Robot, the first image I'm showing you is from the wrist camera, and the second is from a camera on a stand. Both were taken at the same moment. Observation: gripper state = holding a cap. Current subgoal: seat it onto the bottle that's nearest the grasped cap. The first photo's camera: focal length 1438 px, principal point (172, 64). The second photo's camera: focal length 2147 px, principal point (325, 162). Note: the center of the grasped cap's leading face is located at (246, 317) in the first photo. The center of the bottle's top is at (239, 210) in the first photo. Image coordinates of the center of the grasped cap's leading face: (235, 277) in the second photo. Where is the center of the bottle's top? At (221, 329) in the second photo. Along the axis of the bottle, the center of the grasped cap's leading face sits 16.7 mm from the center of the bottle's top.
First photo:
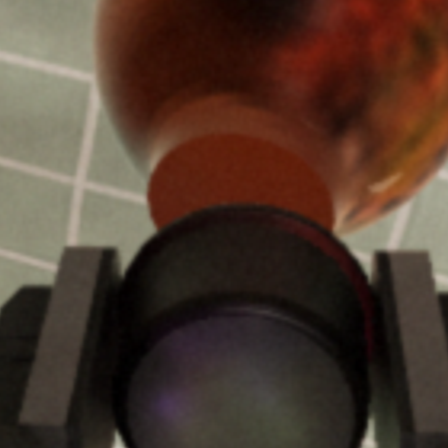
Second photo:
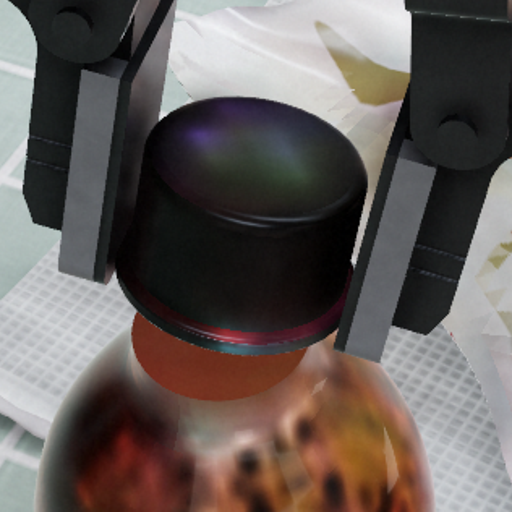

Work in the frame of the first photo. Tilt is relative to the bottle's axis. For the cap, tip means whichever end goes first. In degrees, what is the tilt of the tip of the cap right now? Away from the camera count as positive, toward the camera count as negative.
+14°
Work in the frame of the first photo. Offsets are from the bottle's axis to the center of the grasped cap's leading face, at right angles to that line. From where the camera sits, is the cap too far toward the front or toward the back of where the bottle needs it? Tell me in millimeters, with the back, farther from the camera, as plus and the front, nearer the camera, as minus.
+2.7 mm
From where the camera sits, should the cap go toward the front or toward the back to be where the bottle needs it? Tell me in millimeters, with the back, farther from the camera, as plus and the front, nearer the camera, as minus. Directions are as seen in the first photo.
-2.7 mm
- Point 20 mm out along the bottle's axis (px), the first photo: (211, 311)
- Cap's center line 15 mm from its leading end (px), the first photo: (241, 384)
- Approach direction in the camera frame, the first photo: [0.22, -0.56, 0.80]
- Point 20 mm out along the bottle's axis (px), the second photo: (214, 237)
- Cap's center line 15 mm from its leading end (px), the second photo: (251, 190)
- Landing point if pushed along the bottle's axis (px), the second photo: (240, 352)
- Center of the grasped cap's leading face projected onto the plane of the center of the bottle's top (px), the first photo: (267, 233)
